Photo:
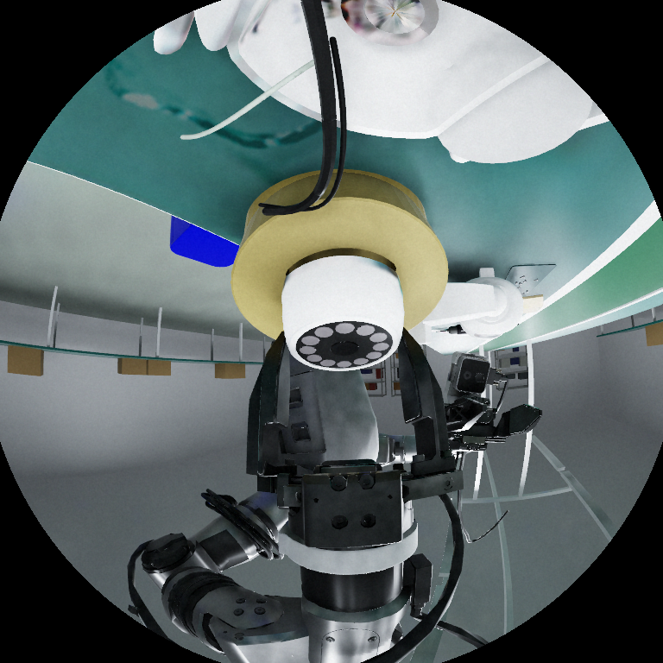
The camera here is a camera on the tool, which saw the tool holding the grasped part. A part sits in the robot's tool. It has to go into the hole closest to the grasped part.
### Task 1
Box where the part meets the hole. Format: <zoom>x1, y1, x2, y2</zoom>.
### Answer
<zoom>270, 200, 480, 410</zoom>
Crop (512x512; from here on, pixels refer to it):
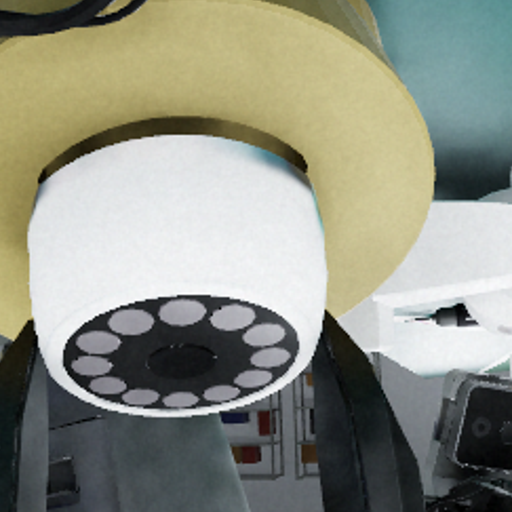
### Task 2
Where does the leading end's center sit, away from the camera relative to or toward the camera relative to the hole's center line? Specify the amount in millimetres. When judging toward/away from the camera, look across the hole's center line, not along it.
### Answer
3 mm toward
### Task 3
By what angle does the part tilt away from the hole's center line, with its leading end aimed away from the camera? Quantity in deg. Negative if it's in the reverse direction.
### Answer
0
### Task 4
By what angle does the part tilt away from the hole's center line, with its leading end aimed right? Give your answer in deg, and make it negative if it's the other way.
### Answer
1
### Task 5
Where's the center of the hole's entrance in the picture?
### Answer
(174, 242)
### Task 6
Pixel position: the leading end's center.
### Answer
(174, 260)
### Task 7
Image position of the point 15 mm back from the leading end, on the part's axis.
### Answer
(177, 310)
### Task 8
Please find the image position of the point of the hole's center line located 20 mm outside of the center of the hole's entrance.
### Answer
(180, 305)
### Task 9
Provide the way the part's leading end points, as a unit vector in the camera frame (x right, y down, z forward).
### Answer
[-0.03, -0.84, 0.54]
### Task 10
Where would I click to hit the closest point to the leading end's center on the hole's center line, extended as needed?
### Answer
(177, 267)
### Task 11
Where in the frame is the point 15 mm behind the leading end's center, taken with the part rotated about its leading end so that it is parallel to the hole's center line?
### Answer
(178, 310)
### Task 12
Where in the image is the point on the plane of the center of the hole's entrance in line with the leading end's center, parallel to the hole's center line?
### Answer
(172, 235)
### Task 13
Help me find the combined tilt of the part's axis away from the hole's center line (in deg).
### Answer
1
